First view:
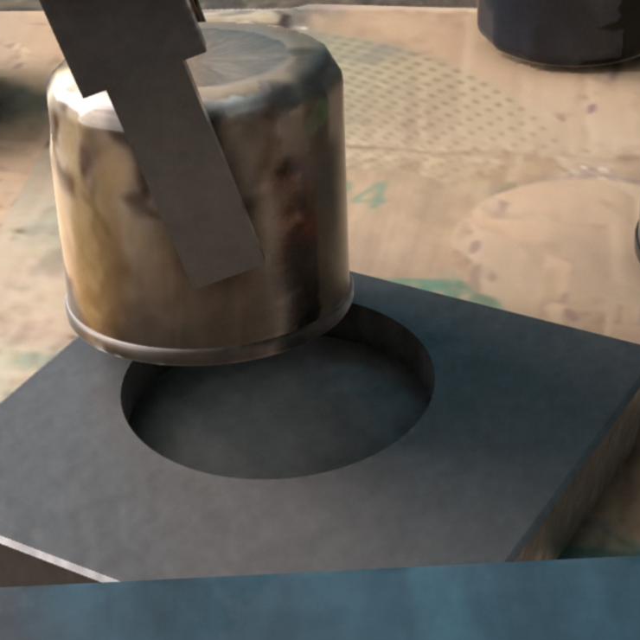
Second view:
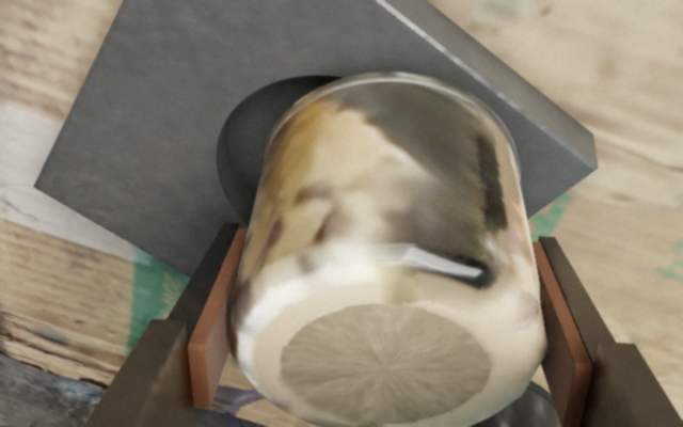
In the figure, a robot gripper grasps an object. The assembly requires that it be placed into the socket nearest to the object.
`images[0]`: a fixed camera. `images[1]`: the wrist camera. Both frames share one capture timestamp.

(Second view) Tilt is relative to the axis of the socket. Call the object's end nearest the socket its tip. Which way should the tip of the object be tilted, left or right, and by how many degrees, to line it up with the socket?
Right, 7.4 degrees
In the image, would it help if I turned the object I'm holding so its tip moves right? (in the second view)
Yes
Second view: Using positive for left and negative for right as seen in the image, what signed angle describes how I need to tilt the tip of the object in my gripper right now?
-7.4°
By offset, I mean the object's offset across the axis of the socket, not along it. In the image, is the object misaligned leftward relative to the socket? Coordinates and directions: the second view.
No
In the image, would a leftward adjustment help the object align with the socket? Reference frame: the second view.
Yes
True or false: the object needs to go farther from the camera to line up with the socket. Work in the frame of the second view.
True
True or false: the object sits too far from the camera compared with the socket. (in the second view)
False
